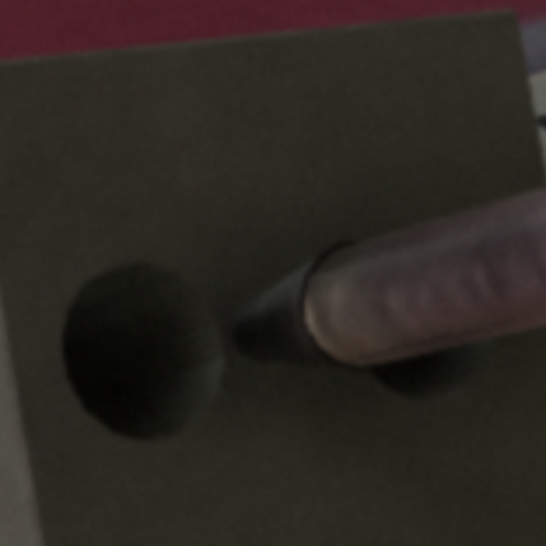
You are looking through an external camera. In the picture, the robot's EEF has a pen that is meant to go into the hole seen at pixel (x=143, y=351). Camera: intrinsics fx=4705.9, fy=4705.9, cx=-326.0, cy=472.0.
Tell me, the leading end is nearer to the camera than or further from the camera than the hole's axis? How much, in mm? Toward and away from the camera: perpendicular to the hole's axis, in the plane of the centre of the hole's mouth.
Further, 8 mm
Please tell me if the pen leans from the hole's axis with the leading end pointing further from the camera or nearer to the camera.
Further
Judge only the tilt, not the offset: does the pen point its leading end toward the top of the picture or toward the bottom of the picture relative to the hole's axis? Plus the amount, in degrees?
Up, 1.3°
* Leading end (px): [255, 333]
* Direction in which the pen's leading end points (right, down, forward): [-0.26, 0.07, 0.96]
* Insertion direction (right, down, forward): [-0.38, 0.14, 0.91]
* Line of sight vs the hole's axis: 29.7°
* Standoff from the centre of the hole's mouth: 1 mm
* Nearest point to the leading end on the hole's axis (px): [151, 348]
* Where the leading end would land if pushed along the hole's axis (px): [247, 336]
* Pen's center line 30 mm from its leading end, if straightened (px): [510, 249]
